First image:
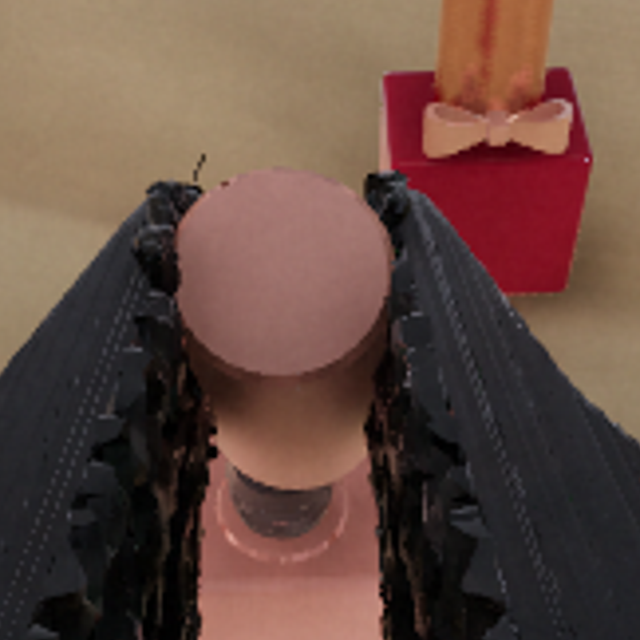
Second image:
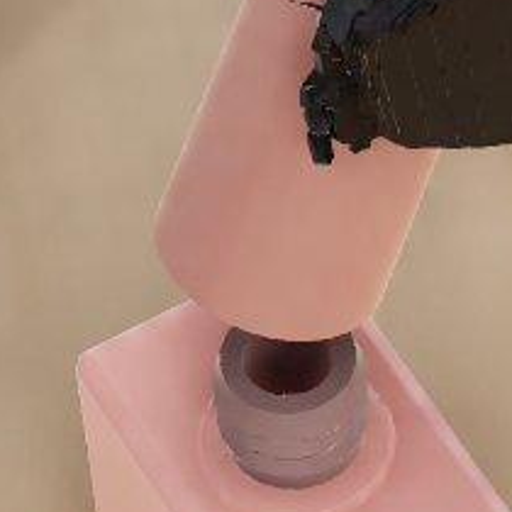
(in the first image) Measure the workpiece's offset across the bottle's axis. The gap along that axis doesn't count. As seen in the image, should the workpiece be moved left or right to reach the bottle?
Left
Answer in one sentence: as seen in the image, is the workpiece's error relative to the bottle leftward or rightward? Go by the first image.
Its error is rightward.
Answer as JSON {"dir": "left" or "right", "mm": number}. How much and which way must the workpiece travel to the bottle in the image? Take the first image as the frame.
{"dir": "left", "mm": 2.0}
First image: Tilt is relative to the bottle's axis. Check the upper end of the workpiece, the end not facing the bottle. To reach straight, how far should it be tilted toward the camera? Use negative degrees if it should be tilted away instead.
-22°
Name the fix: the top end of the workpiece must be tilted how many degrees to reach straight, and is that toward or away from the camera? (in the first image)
22 degrees away from the camera
